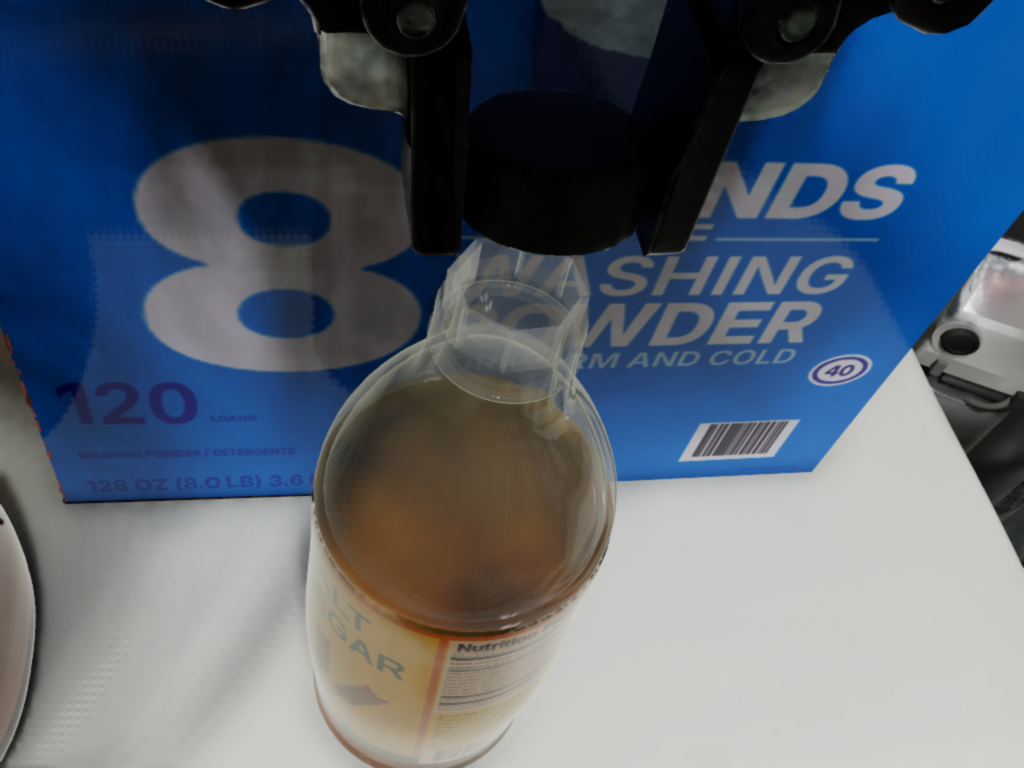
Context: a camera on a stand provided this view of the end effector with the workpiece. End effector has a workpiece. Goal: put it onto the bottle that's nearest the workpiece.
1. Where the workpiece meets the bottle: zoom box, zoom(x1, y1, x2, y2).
zoom(400, 60, 700, 360)
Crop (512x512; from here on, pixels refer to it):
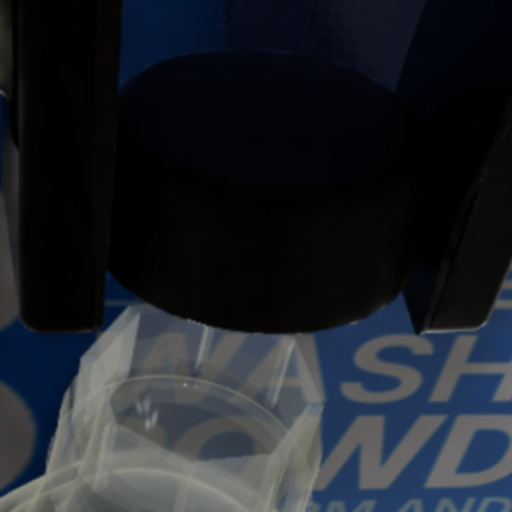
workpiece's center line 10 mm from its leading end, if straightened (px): (276, 160)
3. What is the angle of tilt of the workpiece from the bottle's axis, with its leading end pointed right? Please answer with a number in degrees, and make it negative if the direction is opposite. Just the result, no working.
7
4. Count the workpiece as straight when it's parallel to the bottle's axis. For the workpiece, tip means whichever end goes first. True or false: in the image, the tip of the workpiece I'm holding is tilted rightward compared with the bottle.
True
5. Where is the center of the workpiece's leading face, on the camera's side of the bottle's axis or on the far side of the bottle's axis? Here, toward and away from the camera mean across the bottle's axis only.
far side
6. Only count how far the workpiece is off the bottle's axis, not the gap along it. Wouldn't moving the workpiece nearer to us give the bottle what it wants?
Yes
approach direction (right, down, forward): [-0.17, 0.60, 0.78]
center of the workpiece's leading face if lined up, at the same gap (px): (232, 265)
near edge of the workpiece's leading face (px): (227, 332)
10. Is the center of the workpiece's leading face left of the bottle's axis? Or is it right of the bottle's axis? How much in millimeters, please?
right, 1.4 mm
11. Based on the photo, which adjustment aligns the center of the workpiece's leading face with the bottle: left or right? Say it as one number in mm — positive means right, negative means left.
-1.4
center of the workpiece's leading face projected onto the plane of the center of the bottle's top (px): (222, 360)
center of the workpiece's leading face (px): (253, 245)
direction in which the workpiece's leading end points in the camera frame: [-0.08, 0.74, 0.67]
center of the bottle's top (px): (202, 380)
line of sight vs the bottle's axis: 45°
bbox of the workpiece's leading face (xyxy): [93, 166, 411, 335]
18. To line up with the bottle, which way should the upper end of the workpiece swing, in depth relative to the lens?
Toward the lens
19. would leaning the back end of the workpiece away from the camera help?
no
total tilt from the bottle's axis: 11°
